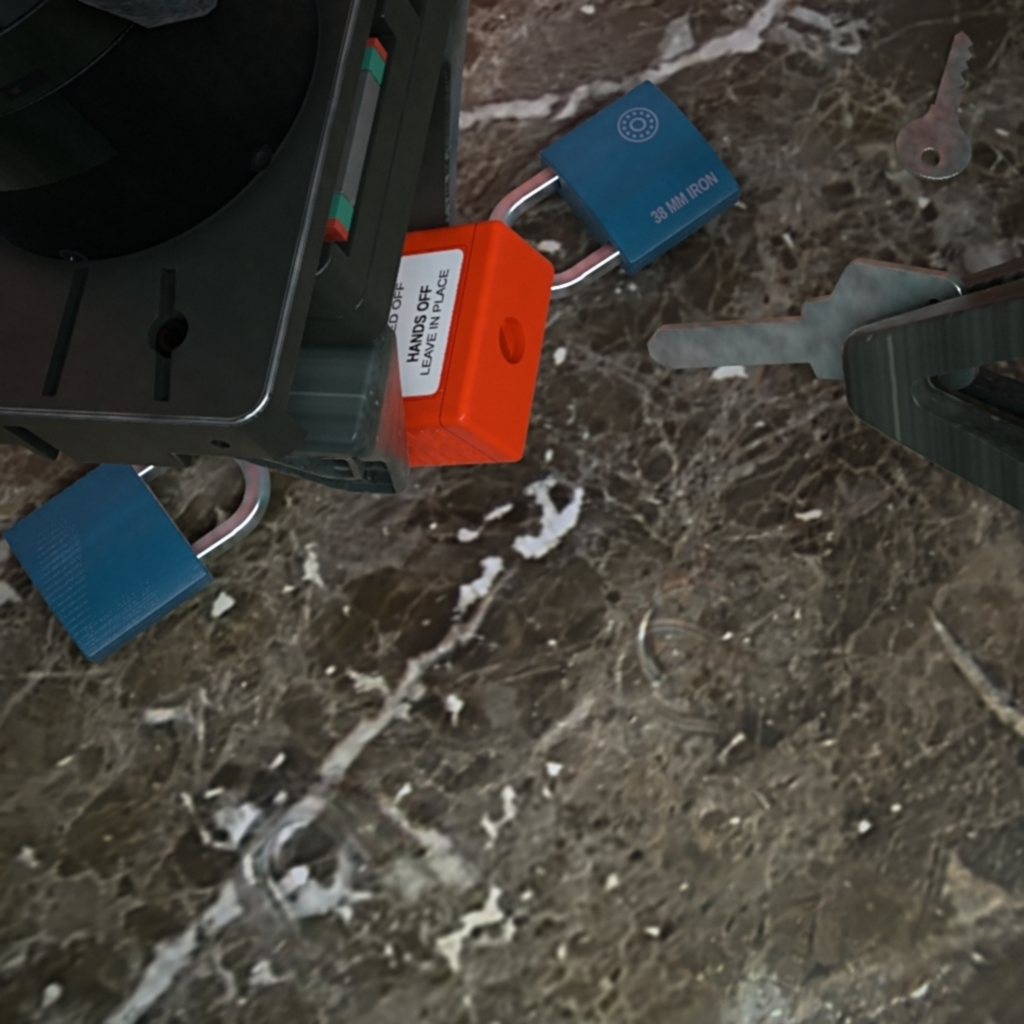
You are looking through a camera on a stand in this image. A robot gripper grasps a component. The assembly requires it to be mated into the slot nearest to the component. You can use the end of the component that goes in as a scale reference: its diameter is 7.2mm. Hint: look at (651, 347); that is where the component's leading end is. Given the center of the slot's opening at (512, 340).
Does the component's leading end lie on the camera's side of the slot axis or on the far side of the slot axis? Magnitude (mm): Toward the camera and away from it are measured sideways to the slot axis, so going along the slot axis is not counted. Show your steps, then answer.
Leading end at (651, 347), slot at (512, 340)
Gap along the axis ≈ 28.6 mm
Pushed straight in, it lands at (508, 360)
Its miss has a component of 5.3 px towards the camera
Scale that way ≈ 3.14 px/mm
Offset = 5.3 / 3.14 = 1.7 mm
Final answer: Camera's side, 1.7 mm

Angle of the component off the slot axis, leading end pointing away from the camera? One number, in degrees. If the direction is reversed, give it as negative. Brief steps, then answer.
If it were straight, the component would be seen about 61° from end-on
It's seen about 58° from end-on
Its tail end leans 61 - 58 = 3° towards the camera, so its leading end points away from the camera
Final answer: +3

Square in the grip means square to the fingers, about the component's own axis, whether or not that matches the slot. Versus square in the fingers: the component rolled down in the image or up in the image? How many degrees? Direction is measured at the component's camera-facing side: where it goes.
Up, 3°

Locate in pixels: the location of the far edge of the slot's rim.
(525, 339)

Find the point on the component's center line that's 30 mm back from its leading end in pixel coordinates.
(814, 338)

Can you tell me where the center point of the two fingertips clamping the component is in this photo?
(859, 361)

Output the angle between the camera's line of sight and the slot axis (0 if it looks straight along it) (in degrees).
57°

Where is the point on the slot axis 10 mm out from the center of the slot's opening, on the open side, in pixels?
(560, 335)

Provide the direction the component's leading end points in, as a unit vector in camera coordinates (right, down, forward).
[-0.80, -0.01, 0.60]

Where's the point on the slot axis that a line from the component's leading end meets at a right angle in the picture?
(654, 326)

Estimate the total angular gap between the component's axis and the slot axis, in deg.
3°
